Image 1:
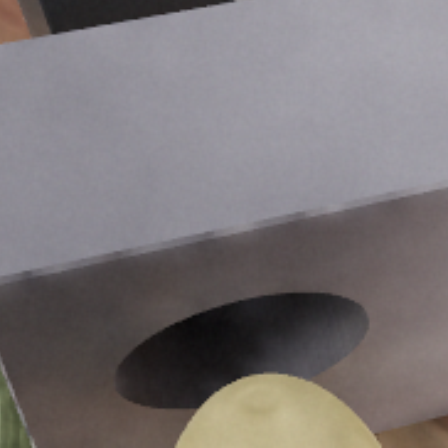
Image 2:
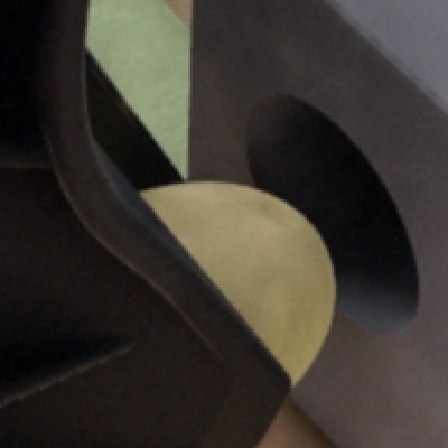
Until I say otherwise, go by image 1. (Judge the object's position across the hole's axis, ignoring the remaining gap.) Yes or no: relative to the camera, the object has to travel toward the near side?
Yes
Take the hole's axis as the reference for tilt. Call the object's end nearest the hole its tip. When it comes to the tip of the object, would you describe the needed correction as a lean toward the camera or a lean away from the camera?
Toward
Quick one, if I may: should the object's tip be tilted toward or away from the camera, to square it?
Toward
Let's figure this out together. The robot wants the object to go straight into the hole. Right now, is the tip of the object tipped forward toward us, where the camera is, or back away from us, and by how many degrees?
Back away from us, 3 degrees.
